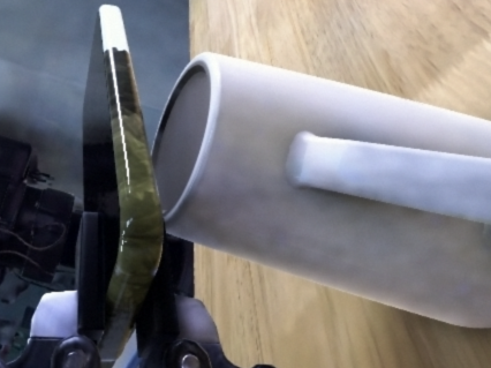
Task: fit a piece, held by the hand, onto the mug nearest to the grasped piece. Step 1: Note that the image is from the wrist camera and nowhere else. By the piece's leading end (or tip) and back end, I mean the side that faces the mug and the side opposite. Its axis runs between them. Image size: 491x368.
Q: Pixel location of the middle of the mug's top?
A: (174, 138)
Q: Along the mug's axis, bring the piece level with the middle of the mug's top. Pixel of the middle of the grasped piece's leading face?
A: (153, 156)
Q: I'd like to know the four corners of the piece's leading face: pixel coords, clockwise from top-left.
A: (121, 2), (174, 242), (121, 365), (101, 111)
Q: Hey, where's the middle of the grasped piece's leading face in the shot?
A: (121, 147)
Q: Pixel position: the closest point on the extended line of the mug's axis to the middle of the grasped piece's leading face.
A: (137, 128)
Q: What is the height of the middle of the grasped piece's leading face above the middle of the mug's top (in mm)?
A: 14.9 mm
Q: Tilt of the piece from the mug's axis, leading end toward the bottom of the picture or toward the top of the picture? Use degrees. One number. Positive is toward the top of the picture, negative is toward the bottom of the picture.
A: 11
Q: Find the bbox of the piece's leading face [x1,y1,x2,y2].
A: [101, 2, 174, 365]
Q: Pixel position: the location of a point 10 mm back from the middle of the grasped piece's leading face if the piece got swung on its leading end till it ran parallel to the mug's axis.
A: (99, 141)
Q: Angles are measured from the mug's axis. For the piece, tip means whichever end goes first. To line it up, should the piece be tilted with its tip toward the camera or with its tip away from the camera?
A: Tilt it 2° with its tip toward the camera.
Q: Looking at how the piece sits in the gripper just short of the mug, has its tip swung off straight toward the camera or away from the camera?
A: Its tip has swung 2° away from the camera.
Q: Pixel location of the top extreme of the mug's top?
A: (198, 52)
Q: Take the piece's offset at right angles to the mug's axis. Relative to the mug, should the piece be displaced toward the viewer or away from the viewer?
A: Toward the viewer
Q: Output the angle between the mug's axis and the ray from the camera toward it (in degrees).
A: 74°
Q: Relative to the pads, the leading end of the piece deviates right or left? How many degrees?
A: Right, 88°
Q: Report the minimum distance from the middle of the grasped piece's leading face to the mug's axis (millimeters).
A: 25.8 mm
